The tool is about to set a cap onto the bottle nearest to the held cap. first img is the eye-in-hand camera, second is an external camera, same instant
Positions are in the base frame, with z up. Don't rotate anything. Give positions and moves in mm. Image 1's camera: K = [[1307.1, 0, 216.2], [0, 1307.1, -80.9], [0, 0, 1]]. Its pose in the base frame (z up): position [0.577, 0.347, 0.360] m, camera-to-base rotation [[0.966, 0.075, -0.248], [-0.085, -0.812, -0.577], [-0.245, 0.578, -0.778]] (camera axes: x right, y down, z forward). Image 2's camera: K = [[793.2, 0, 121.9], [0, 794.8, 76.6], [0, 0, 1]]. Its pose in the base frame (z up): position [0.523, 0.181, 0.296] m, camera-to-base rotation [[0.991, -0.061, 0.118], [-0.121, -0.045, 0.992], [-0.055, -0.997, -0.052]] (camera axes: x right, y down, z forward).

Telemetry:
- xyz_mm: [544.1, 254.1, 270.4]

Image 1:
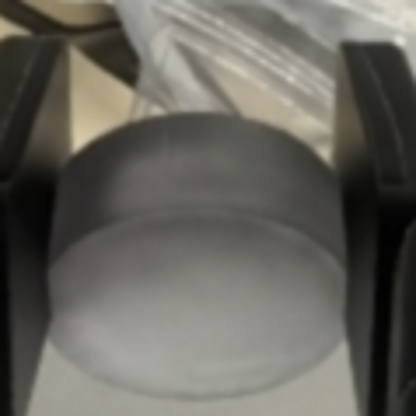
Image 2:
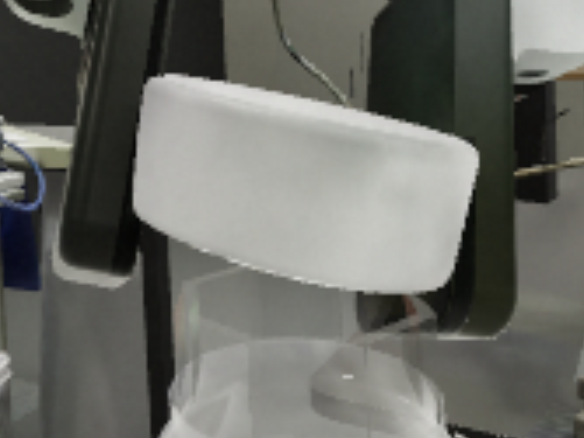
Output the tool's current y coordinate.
254.1
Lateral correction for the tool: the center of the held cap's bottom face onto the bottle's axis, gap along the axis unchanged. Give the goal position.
[546.1, 255.7, 270.4]
